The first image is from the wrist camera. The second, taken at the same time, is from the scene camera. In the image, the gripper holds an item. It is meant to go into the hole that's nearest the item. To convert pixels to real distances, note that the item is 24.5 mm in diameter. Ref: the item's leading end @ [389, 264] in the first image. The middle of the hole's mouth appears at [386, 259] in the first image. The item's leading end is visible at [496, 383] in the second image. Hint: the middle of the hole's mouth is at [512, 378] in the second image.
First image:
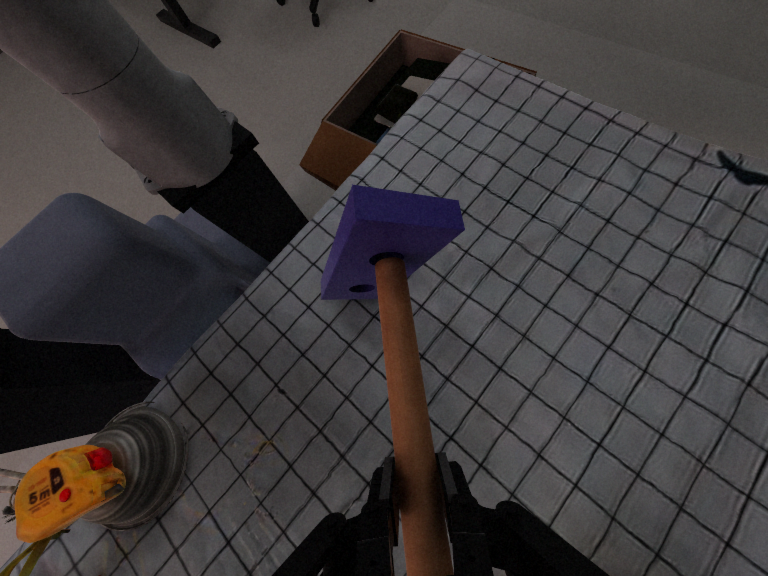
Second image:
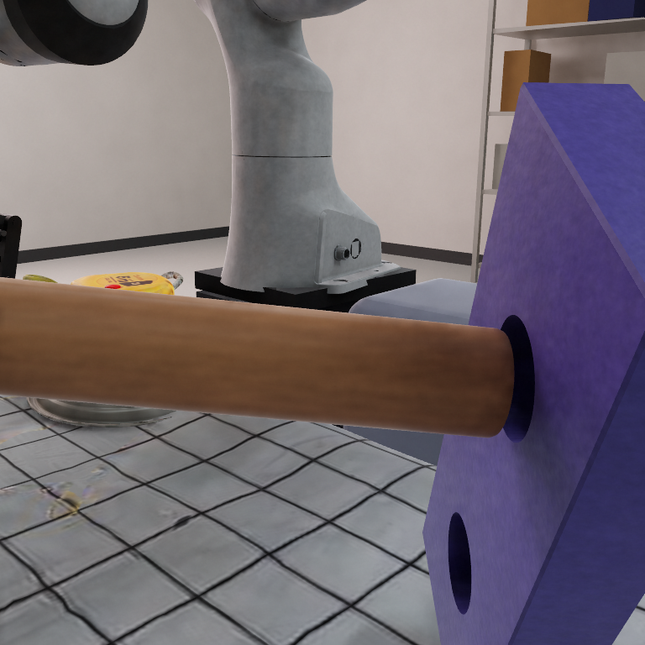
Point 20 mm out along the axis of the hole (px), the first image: [389, 282]
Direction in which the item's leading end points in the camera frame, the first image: [-0.11, -0.91, 0.39]
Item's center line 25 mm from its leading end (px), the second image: [386, 372]
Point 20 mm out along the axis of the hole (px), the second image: [425, 378]
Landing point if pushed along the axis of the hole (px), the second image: [515, 383]
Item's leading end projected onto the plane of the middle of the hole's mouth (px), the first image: [389, 259]
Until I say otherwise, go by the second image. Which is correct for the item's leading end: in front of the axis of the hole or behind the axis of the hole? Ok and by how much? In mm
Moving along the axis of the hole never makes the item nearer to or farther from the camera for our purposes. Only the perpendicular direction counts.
2 mm in front
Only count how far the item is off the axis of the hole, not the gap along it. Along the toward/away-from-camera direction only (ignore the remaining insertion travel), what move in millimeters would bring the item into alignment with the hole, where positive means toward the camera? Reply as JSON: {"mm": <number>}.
{"mm": -2}
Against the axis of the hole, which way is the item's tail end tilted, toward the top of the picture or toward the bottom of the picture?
Up
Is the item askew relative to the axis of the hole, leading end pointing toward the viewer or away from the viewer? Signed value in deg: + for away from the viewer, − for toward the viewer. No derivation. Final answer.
+3
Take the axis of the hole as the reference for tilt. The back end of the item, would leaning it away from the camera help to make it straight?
Yes
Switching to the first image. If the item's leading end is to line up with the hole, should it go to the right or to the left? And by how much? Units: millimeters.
2 mm left
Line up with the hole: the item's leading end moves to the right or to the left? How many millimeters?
2 mm left
